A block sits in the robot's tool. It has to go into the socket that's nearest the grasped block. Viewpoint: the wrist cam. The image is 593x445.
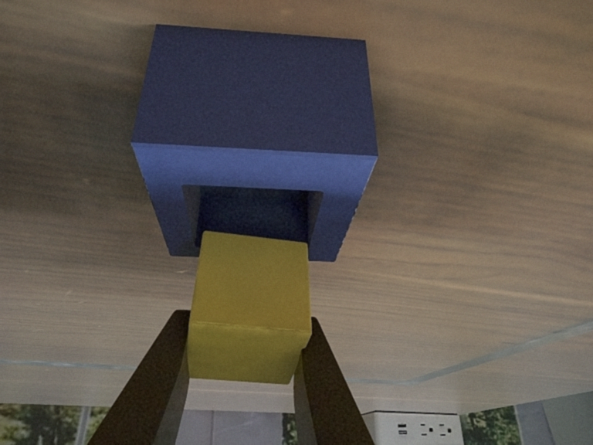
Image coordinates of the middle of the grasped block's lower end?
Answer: (249, 267)
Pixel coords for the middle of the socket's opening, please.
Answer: (252, 222)
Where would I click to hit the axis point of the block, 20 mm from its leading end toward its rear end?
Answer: (245, 338)
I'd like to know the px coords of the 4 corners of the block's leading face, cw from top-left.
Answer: (203, 229), (308, 241), (288, 299), (197, 290)
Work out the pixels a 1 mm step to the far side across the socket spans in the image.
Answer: 2.2
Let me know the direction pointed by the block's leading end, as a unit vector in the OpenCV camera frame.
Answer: [-0.02, -0.73, 0.69]
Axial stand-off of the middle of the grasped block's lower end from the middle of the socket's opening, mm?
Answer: 3.4 mm
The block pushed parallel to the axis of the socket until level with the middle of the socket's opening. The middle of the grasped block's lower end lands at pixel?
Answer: (250, 254)
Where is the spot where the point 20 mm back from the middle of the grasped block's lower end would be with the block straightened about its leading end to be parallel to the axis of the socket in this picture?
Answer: (245, 347)
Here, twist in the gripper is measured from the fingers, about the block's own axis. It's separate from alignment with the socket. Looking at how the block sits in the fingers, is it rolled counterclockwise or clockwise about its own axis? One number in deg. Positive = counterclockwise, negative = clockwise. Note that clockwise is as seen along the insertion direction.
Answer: -5
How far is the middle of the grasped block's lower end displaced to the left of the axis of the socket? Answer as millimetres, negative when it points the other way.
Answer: 0.2
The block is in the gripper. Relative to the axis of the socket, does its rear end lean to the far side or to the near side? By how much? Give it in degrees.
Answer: Near side, 14°
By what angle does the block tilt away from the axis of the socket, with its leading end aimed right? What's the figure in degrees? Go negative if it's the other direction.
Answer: 0
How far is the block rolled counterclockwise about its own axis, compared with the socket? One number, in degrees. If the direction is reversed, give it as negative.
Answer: -7
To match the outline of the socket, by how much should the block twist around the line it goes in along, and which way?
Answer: Anticlockwise, 7°.
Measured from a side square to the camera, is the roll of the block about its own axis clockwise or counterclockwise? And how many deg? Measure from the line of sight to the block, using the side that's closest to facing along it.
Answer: Clockwise, 5°
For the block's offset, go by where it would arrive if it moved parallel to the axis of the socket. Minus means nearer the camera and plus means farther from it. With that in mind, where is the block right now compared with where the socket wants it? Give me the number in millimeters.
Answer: +17.4 mm
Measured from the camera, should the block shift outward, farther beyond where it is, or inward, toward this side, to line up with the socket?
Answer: Inward
